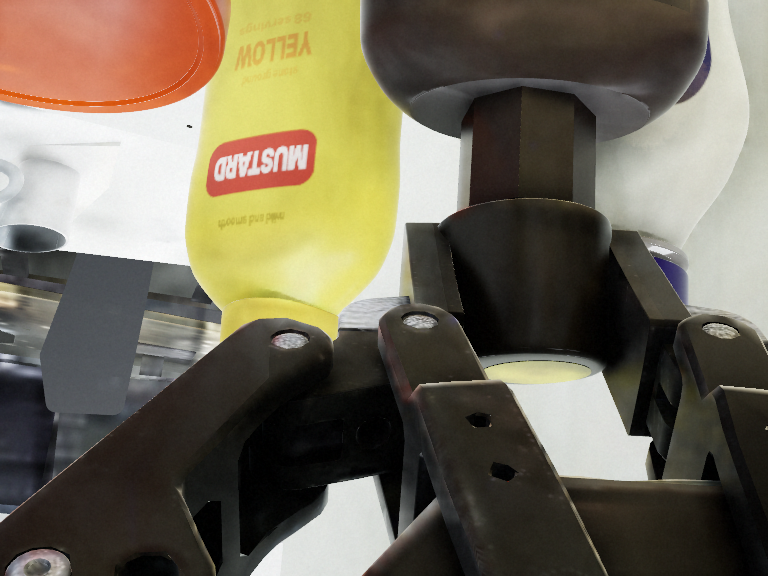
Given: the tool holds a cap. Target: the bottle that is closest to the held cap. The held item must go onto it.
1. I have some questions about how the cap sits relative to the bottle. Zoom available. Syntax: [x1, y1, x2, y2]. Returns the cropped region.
[430, 160, 750, 480]
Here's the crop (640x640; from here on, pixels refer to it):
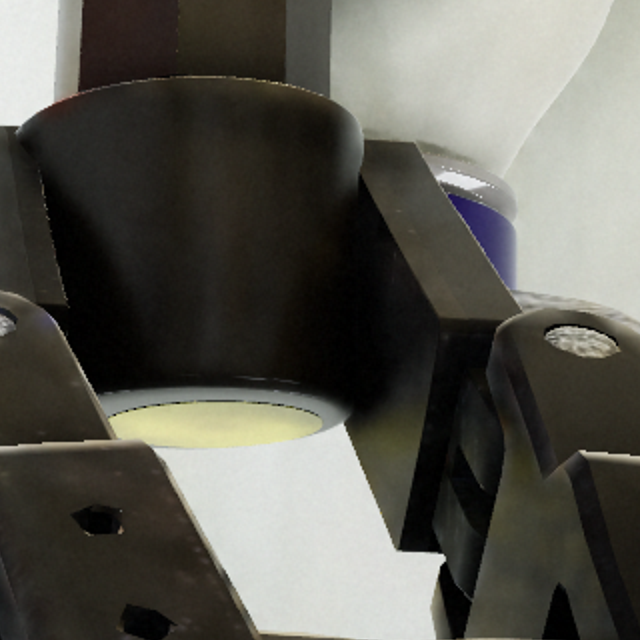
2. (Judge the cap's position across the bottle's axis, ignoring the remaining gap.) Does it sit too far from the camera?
No.
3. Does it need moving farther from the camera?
Yes.
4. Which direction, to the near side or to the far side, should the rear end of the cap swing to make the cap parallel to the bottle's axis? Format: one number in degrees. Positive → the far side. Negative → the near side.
0
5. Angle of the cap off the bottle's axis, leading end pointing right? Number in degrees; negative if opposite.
-3
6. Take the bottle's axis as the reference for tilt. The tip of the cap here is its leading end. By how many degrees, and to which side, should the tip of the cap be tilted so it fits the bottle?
3° to the right
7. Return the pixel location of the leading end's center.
(184, 142)
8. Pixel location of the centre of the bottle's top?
(188, 126)
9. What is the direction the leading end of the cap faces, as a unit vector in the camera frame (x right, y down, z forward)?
[0.02, -0.96, 0.30]
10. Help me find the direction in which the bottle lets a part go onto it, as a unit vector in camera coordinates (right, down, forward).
[0.07, -0.96, 0.28]
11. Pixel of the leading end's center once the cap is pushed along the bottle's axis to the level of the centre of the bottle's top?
(185, 101)
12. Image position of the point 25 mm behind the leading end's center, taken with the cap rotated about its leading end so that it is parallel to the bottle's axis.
(175, 407)
